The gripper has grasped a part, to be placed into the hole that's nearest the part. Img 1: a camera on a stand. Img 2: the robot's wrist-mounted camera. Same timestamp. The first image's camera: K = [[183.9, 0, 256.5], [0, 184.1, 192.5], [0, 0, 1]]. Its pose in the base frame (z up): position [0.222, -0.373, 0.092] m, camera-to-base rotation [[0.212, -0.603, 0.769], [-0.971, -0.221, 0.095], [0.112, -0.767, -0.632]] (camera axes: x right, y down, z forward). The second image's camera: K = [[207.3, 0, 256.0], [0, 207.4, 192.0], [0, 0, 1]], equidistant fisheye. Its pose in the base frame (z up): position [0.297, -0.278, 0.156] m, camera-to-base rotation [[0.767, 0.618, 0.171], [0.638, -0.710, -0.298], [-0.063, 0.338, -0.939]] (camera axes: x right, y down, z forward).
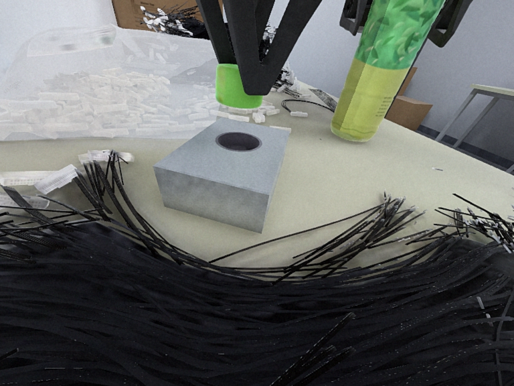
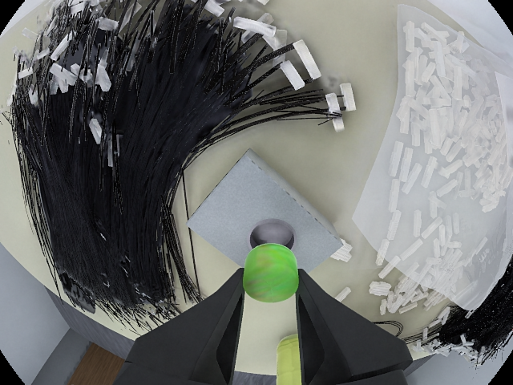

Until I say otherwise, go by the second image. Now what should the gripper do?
Shift the part 0.7 mm right and 2.0 mm away from the camera. Then guide it straight in.
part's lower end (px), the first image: [238, 101]
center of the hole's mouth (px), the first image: [239, 140]
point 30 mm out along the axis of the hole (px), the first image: [241, 97]
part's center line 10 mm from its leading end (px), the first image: [240, 84]
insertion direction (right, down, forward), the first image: [-0.11, 0.77, 0.63]
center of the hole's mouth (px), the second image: [272, 240]
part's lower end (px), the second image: [270, 263]
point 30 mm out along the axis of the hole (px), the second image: [272, 268]
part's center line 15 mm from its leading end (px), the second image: [270, 281]
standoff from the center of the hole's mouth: 27.7 mm
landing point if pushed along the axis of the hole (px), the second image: [270, 238]
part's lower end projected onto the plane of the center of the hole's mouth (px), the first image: [237, 141]
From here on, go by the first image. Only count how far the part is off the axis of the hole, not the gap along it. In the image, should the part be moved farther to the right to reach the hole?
Yes
